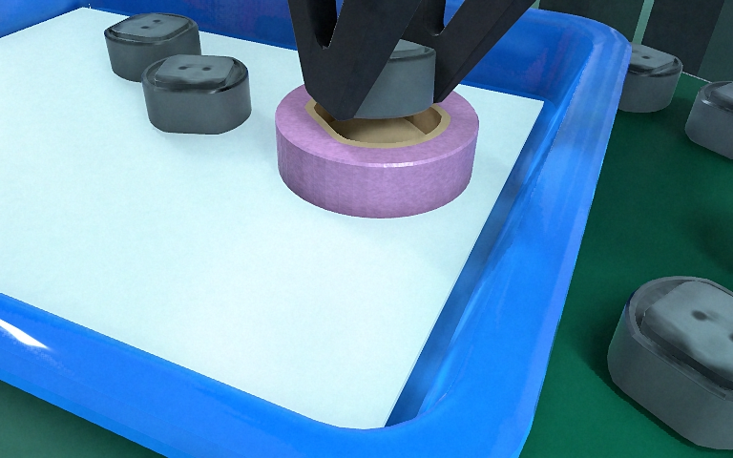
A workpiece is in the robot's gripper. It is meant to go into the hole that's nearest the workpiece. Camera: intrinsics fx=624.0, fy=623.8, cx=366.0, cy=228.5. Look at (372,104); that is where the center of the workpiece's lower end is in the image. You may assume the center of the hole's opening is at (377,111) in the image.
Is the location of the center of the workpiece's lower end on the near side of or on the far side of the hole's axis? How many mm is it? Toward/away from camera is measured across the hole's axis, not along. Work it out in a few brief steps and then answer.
Leading end at (372,104), hole at (377,111)
Gap along the axis ≈ 3.8 mm
Pushed straight in, it lands at (371,119)
Its miss has a component of 7.8 px to the near side
Scale that way ≈ 1.91 px/mm
Offset = 7.8 / 1.91 = 4.1 mm
Answer: Near side, 4.1 mm
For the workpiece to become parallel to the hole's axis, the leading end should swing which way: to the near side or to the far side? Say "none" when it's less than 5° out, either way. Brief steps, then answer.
If it were straight, the workpiece would be seen about 64° from end-on
It's seen about 76° from end-on
Its top leans 76 - 64 = 12° to the far side, so its leading end points to the near side
Answer: Far side
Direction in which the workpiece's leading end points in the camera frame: [-0.01, 0.90, 0.43]
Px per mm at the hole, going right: 4.1
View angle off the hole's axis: 64°
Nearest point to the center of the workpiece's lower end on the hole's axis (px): (378,97)
